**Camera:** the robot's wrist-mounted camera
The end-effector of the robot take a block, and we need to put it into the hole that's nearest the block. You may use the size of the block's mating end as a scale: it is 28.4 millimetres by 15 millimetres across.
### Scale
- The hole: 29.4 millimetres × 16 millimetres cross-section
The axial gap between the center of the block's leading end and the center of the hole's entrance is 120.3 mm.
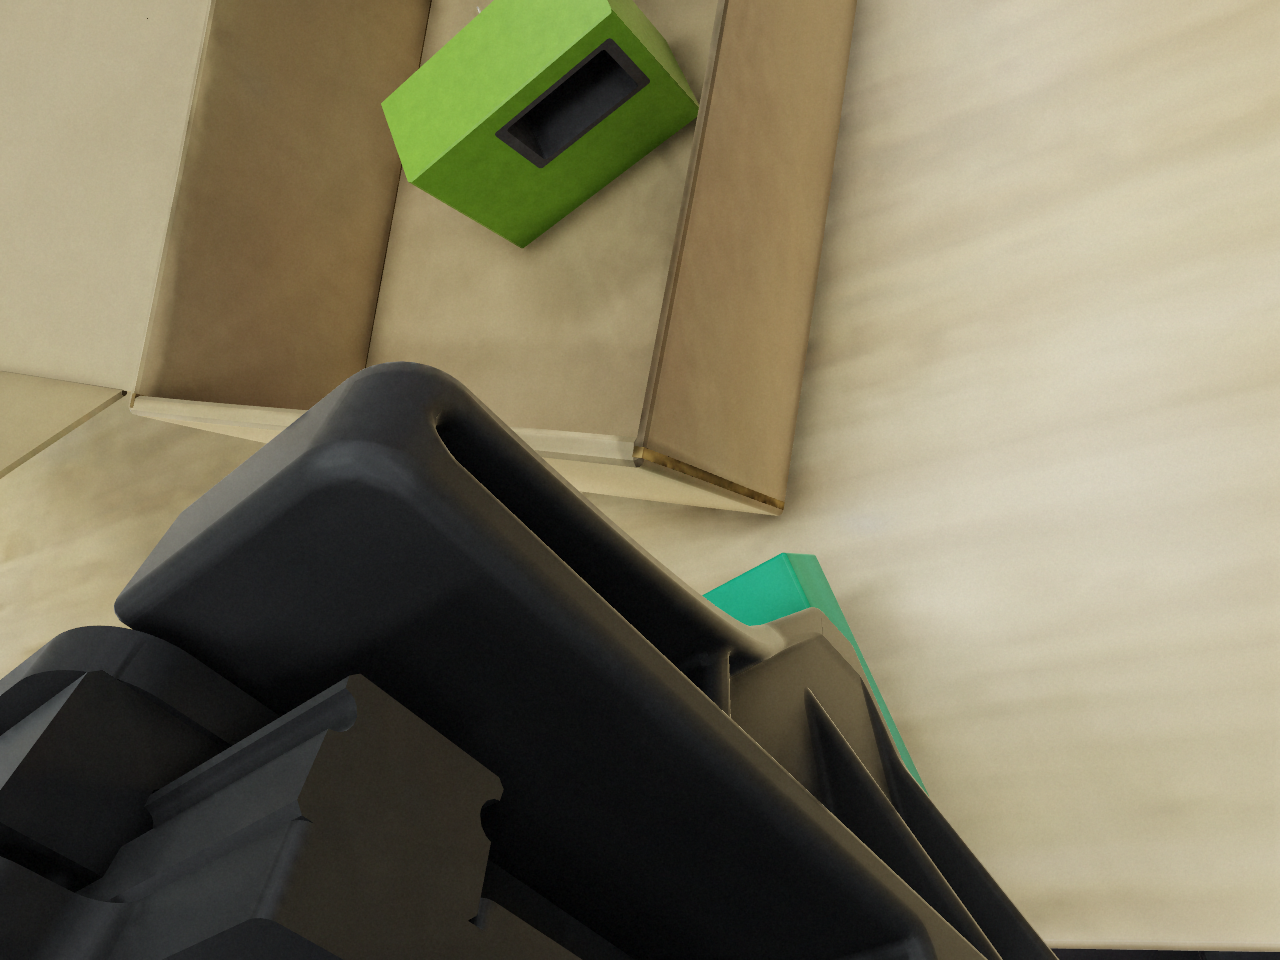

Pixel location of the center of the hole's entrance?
(573, 107)

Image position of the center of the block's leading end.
(736, 585)

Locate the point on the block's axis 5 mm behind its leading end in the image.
(747, 609)

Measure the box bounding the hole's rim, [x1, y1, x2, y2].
[505, 48, 639, 160]

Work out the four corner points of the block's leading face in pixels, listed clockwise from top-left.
(657, 617), (783, 550), (815, 552), (696, 614)

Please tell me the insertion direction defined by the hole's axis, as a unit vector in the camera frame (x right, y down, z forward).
[-0.35, -0.87, 0.34]

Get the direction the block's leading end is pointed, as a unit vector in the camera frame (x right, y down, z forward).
[-0.36, -0.87, 0.33]

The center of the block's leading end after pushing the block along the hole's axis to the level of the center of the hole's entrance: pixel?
(536, 113)

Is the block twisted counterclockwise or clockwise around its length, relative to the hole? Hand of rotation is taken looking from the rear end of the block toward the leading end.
Counterclockwise

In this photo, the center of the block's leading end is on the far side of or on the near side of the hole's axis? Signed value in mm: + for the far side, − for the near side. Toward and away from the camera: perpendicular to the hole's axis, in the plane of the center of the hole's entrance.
-3

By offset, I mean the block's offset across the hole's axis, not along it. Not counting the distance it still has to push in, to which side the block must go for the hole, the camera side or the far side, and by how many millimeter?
To the far side, 3 mm.

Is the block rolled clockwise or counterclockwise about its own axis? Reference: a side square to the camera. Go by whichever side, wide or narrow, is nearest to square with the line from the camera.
Counterclockwise
